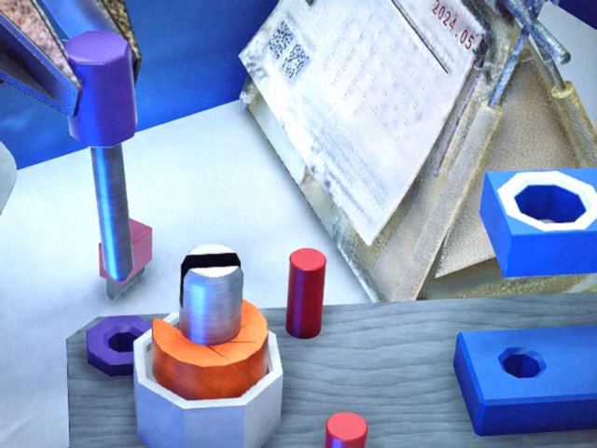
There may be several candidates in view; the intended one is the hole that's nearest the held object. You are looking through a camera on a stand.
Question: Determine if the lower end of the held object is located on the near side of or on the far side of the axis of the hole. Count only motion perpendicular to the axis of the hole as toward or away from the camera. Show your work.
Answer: Leading end at [120, 277], hole at [123, 338]
Gap along the axis ≈ 21.1 mm
Pushed straight in, it lands at [121, 345]
Its miss has a component of 6.4 px to the near side
Scale that way ≈ 2.69 px/mm
Offset = 6.4 / 2.69 = 2.4 mm
Final answer: Near side
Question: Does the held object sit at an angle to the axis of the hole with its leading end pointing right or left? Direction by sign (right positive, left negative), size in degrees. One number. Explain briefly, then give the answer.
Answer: Leading end at [120, 277]
50 mm back along its center line: [100, 98]
If it were straight, that would be at [116, 95]
The difference has a component of 15.6 px left
At about 4.67 px/mm, that's 15.6 / 4.67 = 3.3 mm
Its back end leans asin(3.3 / 50) = 4° that way, so its leading end points right
Final answer: 4
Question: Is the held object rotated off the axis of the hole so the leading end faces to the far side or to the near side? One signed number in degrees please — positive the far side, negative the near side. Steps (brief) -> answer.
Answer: Leading end at [120, 277]
50 mm back along its center line: [100, 98]
If it were straight, that would be at [116, 95]
The difference has a component of 2.4 px to the near side
At about 2.46 px/mm, that's 2.4 / 2.46 = 1.0 mm
Its back end leans asin(1.0 / 50) = 1° that way, so its leading end points to the far side
Final answer: 1
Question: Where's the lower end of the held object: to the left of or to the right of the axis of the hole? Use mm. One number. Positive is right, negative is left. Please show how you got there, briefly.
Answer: Leading end at [120, 277], hole at [123, 338]
Gap along the axis ≈ 21.1 mm
Pushed straight in, it lands at [121, 345]
Its miss has a component of 2.2 px left
Scale that way ≈ 4.14 px/mm
Offset = 2.2 / 4.14 = 0.5 mm
Final answer: -0.5
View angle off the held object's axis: 51°
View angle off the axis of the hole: 49°
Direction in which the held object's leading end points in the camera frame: [0.02, 0.79, 0.61]
